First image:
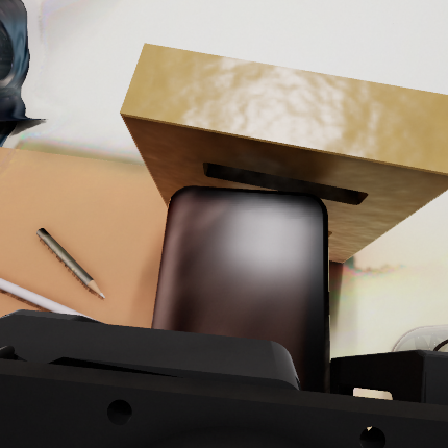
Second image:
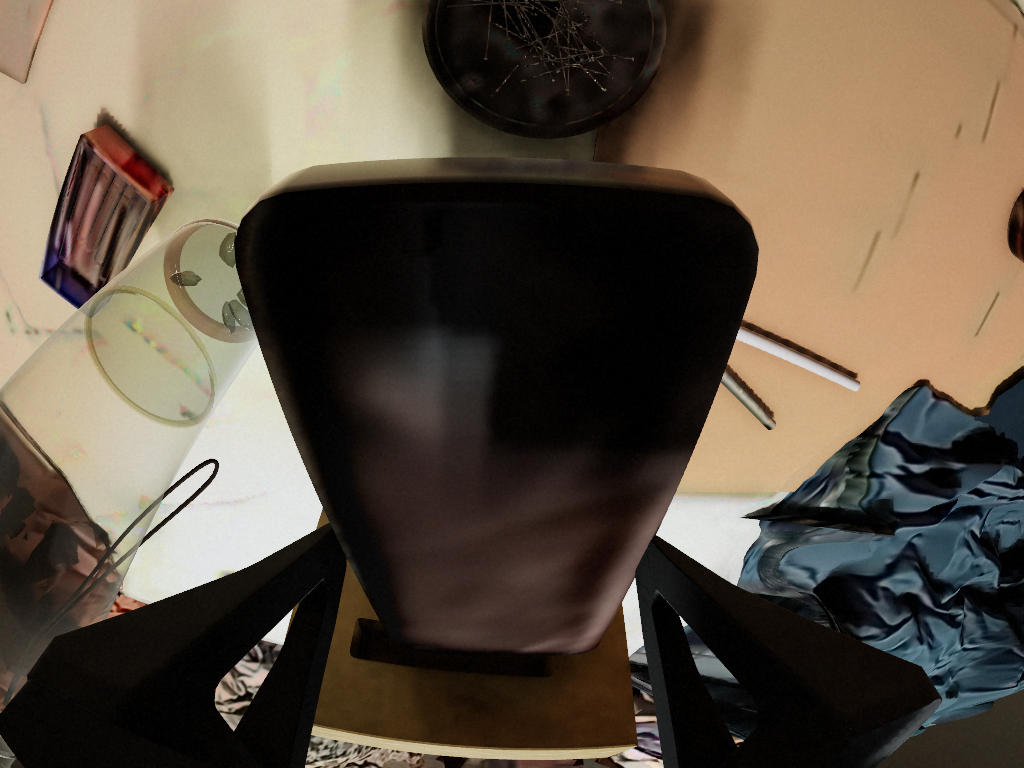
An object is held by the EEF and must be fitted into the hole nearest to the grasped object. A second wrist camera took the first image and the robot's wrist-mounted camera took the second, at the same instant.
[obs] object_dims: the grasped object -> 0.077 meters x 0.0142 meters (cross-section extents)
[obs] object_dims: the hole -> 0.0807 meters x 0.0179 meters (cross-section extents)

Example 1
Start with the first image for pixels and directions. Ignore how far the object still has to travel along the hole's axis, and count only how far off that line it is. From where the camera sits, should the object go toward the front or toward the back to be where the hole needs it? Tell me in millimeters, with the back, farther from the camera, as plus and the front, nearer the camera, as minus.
-3.2 mm

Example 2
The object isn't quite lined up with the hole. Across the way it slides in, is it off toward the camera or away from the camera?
away

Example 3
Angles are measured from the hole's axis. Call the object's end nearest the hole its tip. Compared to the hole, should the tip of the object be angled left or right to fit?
Right.

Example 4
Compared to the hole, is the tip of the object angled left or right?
Left.

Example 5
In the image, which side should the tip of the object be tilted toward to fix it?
Right

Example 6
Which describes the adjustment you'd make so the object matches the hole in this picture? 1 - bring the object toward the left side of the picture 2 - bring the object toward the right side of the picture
2
